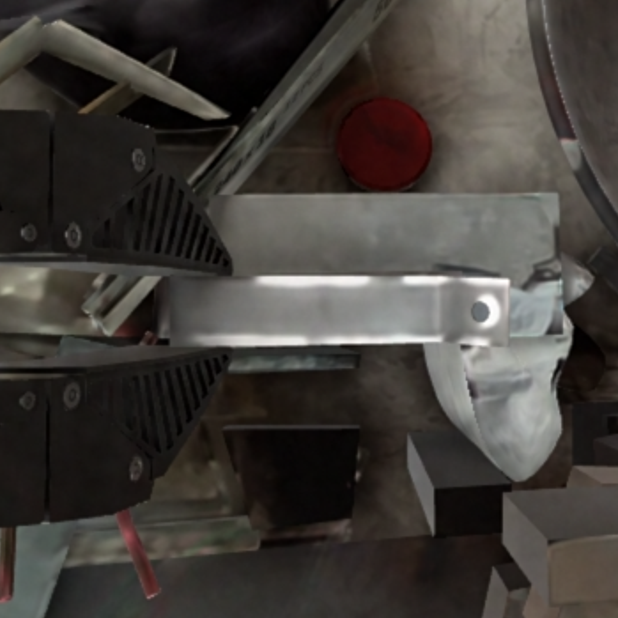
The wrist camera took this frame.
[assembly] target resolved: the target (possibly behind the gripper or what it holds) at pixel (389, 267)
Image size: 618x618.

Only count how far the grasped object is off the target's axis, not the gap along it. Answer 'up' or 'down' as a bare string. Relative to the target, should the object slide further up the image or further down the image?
up
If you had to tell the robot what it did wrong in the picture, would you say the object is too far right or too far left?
I'd say it's too far left.
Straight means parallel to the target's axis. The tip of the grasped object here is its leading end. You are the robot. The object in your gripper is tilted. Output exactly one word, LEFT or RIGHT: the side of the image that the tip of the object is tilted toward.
LEFT
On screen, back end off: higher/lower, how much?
Lower, 7°
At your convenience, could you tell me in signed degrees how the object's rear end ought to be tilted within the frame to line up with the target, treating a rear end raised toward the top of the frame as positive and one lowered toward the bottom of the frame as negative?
+7°
